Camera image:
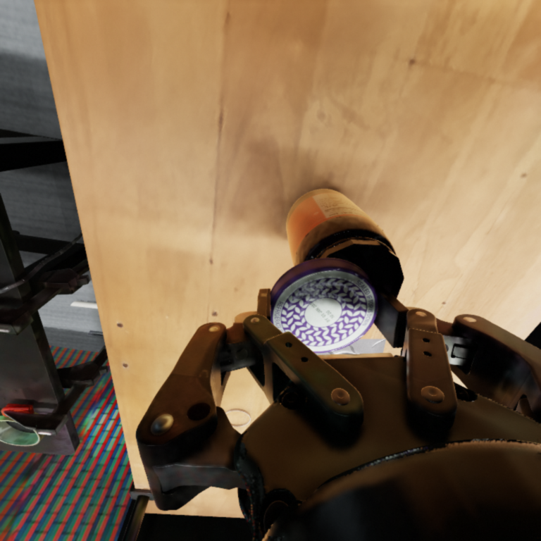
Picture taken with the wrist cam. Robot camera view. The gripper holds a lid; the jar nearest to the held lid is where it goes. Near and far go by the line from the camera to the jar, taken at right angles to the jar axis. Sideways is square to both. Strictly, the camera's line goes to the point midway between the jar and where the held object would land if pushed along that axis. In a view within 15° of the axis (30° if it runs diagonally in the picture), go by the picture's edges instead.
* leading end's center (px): [320, 304]
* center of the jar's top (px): [355, 286]
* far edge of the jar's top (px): [368, 319]
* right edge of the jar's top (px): [402, 268]
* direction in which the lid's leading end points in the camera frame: [-0.03, -0.49, 0.87]
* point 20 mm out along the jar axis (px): [366, 305]
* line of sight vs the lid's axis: 39.0 deg
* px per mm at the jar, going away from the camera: 1.3
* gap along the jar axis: 7.0 mm
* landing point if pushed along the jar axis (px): [318, 298]
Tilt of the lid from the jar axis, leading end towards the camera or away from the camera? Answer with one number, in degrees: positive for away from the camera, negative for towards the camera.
-0.6
